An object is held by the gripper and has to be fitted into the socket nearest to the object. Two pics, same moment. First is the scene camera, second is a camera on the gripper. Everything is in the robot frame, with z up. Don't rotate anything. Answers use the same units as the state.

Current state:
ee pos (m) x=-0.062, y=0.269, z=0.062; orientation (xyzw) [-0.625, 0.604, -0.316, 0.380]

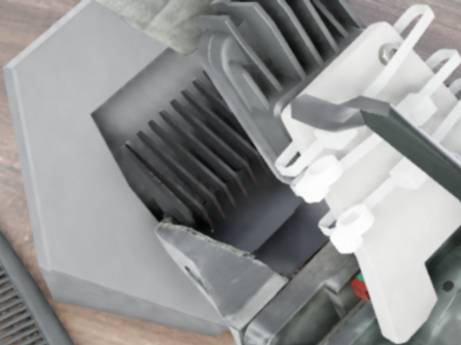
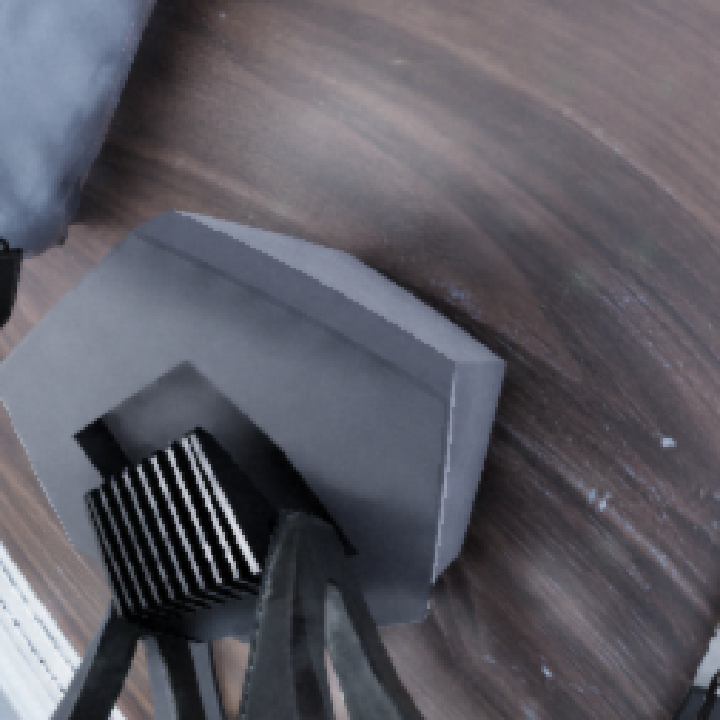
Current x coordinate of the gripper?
-0.062
